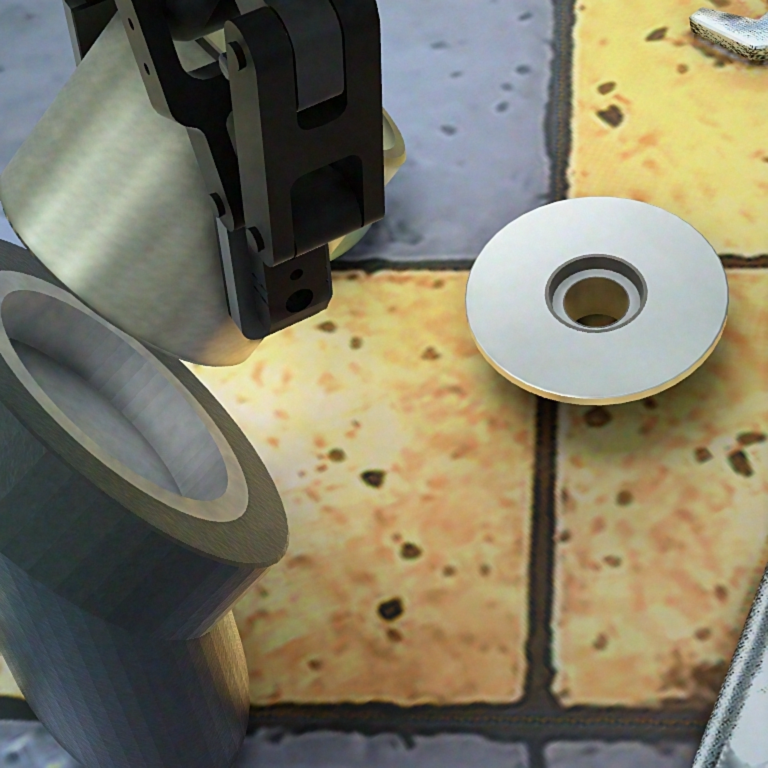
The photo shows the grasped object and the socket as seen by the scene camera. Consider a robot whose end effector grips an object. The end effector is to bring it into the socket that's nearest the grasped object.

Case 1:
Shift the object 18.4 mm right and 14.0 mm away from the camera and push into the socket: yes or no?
No. Swing the object's back end 5 degrees right and 5 degrees away from the camera, pivoting on its leading end. Then make that move, and slide it straight in.
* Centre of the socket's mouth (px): [117, 393]
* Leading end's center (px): [125, 266]
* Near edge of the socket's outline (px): [84, 433]
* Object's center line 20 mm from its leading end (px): [176, 200]
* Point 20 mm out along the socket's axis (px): [172, 334]
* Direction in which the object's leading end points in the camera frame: [-0.61, 0.73, 0.32]
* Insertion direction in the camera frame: [-0.68, 0.70, 0.24]
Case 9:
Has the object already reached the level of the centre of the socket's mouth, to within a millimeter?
No
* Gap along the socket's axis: 28.7 mm
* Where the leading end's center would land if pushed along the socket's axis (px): [45, 355]
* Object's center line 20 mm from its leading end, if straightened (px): [183, 203]
